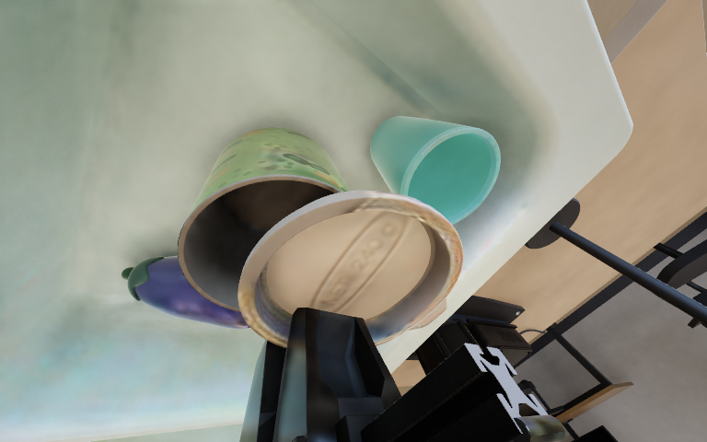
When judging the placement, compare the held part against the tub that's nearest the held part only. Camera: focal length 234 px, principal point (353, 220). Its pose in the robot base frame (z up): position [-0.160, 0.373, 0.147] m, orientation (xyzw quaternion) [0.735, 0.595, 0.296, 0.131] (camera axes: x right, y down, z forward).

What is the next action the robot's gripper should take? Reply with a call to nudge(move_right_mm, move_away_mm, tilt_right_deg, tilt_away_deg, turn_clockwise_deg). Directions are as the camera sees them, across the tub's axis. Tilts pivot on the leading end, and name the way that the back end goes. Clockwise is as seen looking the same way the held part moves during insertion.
nudge(-20.7, -0.2, 5, 0, 0)
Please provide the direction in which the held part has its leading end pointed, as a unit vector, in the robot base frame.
[0.00, 0.10, -1.00]
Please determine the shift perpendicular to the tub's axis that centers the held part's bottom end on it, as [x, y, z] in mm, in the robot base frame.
[-1.1, -20.6, 0.0]
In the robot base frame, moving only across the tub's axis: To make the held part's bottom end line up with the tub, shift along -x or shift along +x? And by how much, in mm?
-x, 1 mm
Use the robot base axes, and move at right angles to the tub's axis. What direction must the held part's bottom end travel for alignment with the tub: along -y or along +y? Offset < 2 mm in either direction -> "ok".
-y
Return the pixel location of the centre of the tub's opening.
(285, 258)
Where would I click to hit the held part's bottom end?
(352, 270)
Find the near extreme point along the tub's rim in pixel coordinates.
(259, 180)
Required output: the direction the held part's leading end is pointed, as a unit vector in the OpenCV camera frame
[-0.19, -0.56, 0.80]
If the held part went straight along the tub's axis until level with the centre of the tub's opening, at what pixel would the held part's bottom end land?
(342, 244)
